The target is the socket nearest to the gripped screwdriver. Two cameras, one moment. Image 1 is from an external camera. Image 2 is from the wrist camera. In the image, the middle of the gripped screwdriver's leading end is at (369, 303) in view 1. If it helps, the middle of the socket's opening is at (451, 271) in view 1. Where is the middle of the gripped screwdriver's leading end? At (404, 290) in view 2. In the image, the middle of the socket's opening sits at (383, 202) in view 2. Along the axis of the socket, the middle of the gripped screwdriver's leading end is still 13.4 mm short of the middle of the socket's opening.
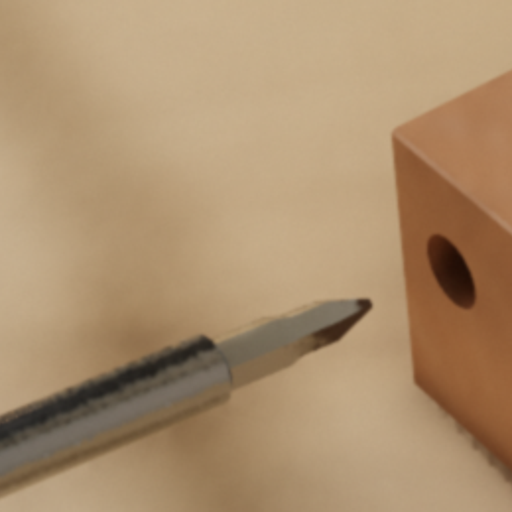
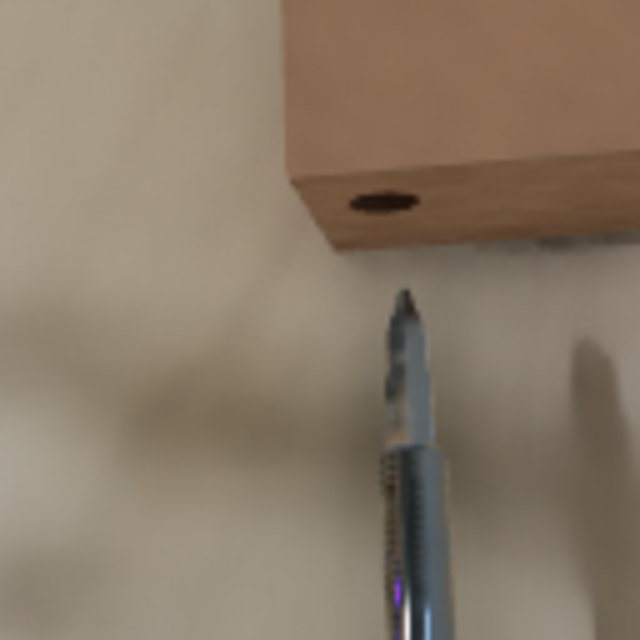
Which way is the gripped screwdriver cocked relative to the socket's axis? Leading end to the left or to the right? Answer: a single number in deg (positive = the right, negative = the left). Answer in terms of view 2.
1
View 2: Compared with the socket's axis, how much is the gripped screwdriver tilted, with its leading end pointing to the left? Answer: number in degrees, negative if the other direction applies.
-1
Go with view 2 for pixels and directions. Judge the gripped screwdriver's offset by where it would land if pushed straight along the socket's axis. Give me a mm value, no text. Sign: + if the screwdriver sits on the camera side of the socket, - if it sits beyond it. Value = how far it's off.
4
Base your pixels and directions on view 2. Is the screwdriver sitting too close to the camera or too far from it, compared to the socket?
Too close
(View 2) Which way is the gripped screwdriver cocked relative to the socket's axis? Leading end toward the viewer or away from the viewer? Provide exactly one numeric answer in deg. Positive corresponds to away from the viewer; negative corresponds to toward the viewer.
5
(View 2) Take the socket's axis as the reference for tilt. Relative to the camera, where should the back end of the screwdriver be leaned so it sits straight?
Away from the camera
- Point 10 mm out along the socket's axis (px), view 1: (383, 307)
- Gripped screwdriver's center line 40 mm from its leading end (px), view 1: (79, 424)
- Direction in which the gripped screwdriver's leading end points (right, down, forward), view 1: [0.81, -0.35, 0.47]
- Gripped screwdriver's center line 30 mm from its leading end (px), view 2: (415, 516)
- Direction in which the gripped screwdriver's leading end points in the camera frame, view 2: [-0.06, -0.97, 0.25]
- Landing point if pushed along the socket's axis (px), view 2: (399, 192)
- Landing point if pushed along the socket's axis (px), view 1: (461, 255)
